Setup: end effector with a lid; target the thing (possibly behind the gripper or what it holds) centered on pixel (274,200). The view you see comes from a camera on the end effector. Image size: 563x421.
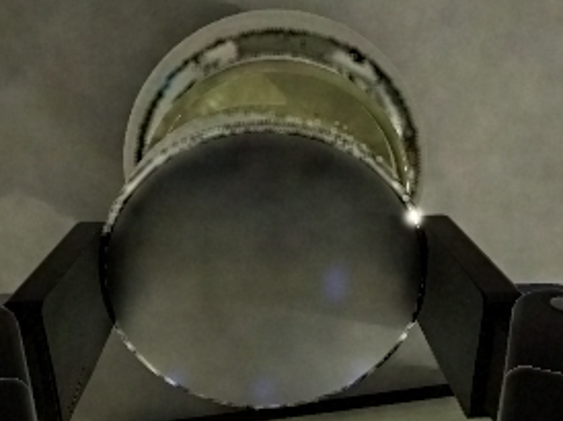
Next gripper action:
Swing the lid's back end 5° toward the viewer, pivoting on its leading end. Move the lid 2.4 mm to the right and 8.2 mm toward the viewer. Then guide it straight on.
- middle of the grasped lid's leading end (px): [263, 252]
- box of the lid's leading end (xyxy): [113, 104, 413, 370]
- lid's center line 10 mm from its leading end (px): [263, 276]
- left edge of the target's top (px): [138, 198]
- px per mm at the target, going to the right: 4.4
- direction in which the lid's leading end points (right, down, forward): [0.00, -0.42, 0.91]
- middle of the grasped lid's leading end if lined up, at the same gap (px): [275, 216]
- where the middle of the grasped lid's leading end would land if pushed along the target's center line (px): [263, 234]
